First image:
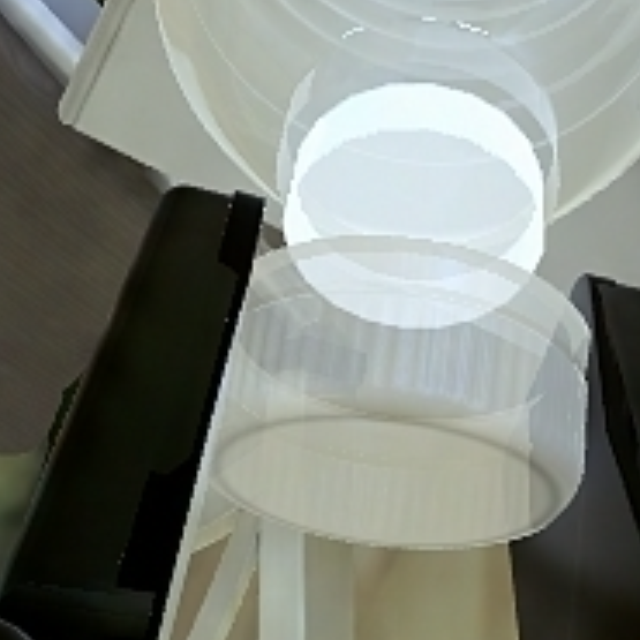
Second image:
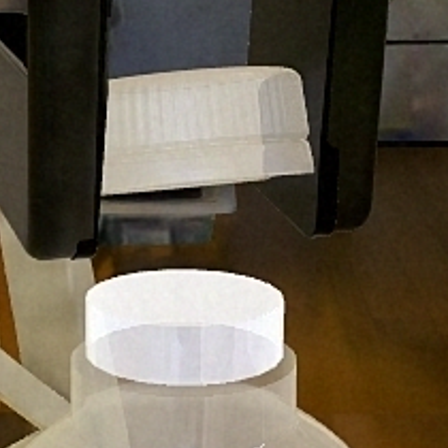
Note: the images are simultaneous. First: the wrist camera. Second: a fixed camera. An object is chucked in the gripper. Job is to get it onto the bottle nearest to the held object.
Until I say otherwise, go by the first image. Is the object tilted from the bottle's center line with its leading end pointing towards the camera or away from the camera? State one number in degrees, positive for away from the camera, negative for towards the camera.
-15
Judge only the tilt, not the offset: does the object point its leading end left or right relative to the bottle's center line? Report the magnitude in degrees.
Right, 1 degree
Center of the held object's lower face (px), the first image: (402, 343)
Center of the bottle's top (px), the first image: (413, 237)
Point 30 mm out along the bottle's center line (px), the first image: (385, 554)
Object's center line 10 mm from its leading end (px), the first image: (387, 470)
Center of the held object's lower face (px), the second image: (187, 185)
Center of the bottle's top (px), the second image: (184, 295)
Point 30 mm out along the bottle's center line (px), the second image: (186, 24)
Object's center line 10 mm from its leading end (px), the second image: (178, 94)
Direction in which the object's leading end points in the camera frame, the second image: [0.09, 1.00, -0.03]
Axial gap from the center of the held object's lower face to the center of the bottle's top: 1.24 cm
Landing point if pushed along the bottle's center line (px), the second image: (186, 295)
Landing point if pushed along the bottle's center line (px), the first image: (412, 235)
